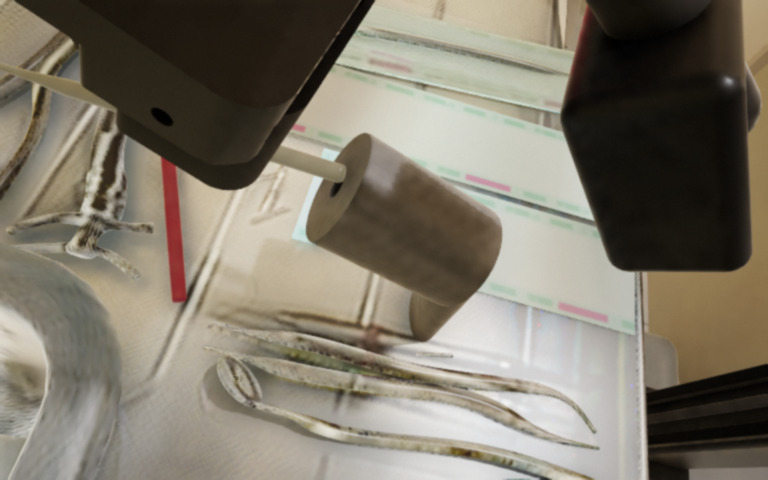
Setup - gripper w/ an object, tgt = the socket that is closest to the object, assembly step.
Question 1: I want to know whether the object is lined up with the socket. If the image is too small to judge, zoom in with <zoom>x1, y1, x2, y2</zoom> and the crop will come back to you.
<zoom>250, 100, 400, 250</zoom>
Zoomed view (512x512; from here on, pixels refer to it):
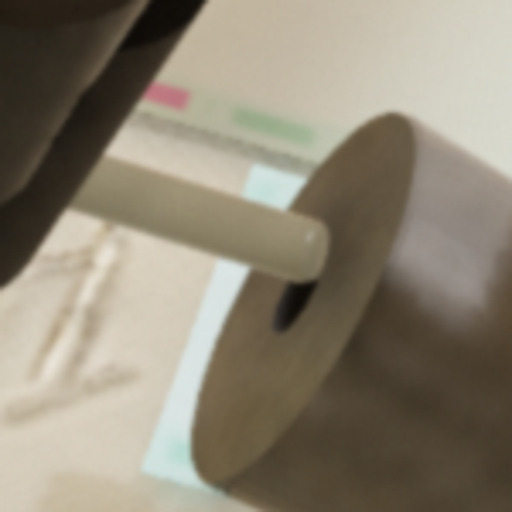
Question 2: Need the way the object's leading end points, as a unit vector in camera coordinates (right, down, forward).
[0.94, 0.31, -0.15]
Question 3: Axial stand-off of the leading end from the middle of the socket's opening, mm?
2 mm
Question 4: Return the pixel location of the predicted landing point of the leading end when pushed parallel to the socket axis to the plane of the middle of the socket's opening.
(340, 267)
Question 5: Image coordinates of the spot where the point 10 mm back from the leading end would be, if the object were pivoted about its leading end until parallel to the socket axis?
(212, 194)
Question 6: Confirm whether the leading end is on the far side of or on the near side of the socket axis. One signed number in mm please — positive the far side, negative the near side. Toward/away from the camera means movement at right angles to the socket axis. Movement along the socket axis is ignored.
-7
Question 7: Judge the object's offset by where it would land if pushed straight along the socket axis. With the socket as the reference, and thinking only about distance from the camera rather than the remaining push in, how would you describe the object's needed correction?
Further from the camera
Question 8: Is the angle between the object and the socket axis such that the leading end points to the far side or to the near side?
near side
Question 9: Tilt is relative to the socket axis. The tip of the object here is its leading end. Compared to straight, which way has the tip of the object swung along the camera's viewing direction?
Toward the camera
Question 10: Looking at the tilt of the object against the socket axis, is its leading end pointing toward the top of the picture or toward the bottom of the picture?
up
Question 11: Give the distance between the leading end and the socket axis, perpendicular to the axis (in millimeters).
8 mm
